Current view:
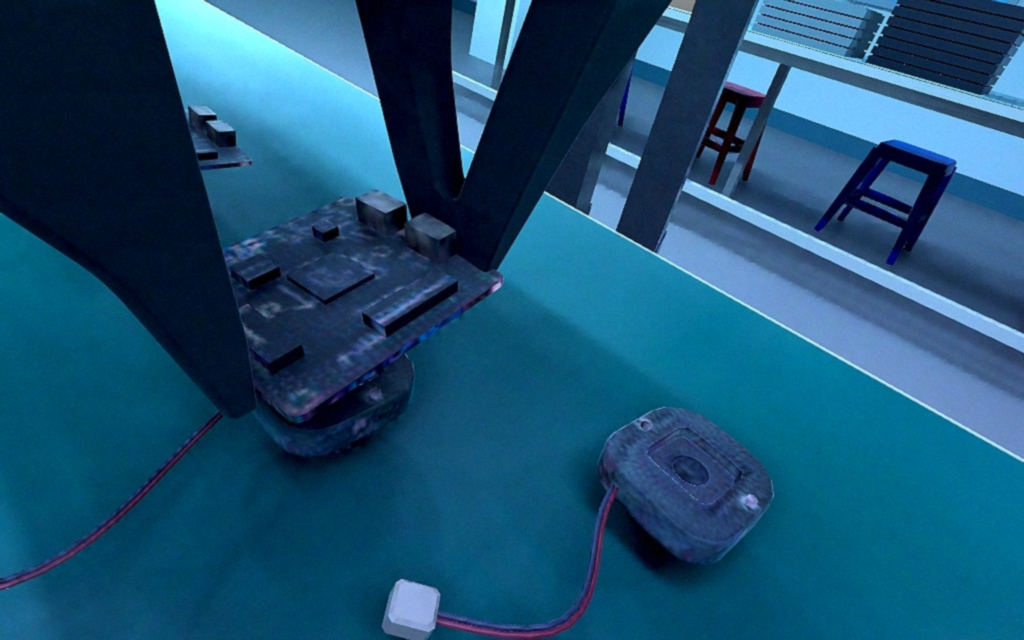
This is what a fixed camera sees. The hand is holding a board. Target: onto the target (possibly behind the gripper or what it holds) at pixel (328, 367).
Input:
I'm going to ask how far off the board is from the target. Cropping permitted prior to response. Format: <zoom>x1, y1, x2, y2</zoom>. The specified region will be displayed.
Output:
<zoom>90, 120, 610, 640</zoom>
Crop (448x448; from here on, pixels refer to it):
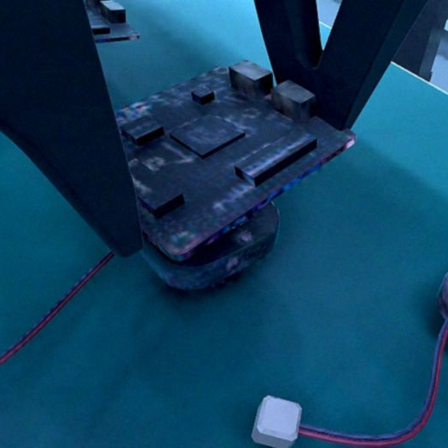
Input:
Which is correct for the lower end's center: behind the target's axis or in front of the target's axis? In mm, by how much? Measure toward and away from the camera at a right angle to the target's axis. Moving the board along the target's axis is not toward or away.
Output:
0.2 mm behind
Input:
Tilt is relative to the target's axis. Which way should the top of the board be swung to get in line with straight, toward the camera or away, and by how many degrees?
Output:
Away from the camera, 3.0°
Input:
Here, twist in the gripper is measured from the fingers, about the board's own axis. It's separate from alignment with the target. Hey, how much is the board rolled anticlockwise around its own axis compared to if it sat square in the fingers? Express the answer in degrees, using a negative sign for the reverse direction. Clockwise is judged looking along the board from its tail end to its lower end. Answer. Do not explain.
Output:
6.5
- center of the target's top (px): (205, 212)
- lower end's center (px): (207, 146)
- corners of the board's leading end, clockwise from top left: (43, 150), (224, 73), (359, 143), (179, 268)
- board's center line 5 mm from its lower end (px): (202, 123)
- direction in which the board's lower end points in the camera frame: [-0.05, 0.77, 0.64]
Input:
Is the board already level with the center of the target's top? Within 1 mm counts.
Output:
no
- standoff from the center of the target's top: 15.2 mm
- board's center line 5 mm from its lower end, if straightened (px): (208, 122)
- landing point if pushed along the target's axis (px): (205, 212)
